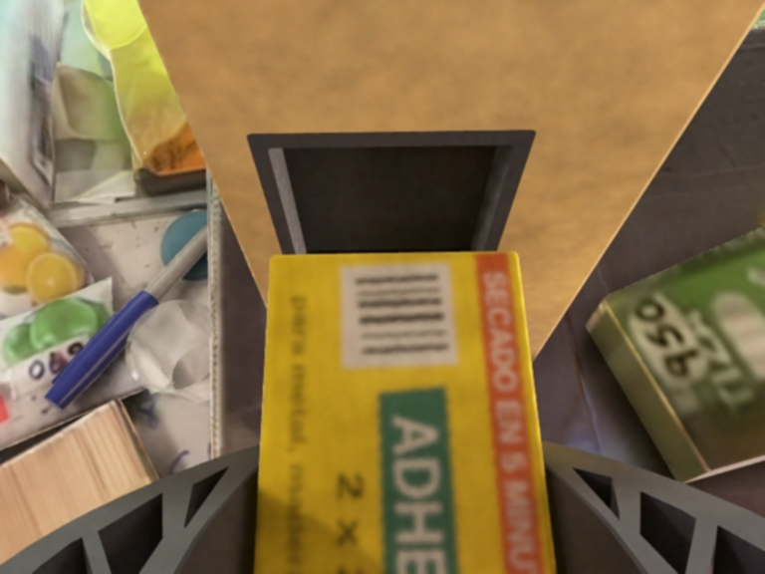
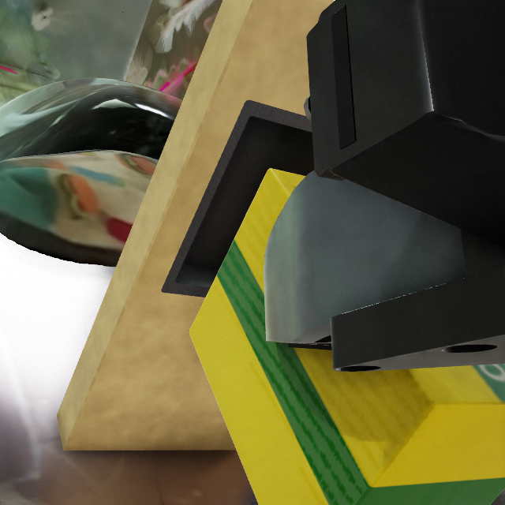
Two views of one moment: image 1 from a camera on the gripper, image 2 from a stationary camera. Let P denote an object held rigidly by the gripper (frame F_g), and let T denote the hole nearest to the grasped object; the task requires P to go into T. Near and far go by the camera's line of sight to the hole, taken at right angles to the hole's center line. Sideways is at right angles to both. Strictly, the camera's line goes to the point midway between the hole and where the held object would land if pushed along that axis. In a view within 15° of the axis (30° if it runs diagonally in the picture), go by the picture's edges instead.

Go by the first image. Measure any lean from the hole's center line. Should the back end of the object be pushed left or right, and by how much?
Left, 2°
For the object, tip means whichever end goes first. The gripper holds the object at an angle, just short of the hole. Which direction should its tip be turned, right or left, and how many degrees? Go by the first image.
Right, 2 degrees
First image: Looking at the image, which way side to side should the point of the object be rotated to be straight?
Right
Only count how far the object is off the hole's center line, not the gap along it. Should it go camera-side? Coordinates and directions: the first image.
Yes.
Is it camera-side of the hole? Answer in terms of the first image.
No.
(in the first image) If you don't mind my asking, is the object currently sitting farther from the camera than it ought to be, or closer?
farther
